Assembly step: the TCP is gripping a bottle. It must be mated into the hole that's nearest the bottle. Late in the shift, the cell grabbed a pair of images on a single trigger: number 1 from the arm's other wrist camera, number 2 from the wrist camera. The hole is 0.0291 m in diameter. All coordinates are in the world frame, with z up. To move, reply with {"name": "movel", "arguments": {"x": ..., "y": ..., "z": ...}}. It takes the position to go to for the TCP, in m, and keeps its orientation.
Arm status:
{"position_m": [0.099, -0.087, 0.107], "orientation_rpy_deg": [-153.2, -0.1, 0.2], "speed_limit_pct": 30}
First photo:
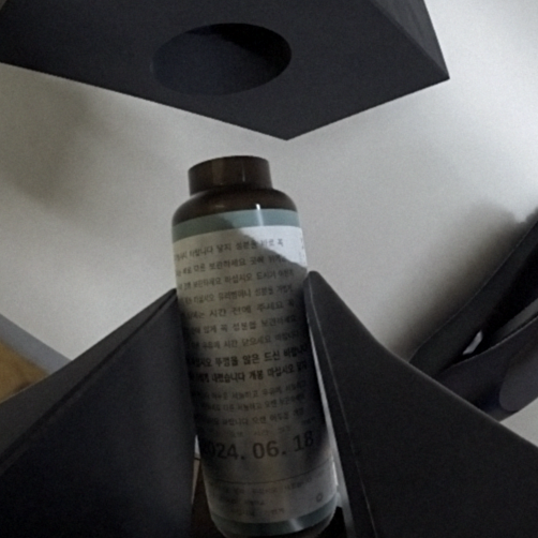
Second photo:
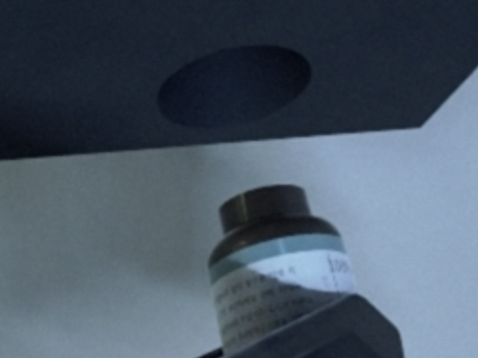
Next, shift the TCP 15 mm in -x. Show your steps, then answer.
Now at [0.099, -0.087, 0.107]
Move by [-0.015, 0.000, 0.000]
x: 0.099 - 0.015 = 0.084
y: -0.087 + 0.000 = -0.087
z: 0.107 + 0.000 = 0.107
Answer: {"name": "movel", "arguments": {"x": 0.084, "y": -0.087, "z": 0.107}}
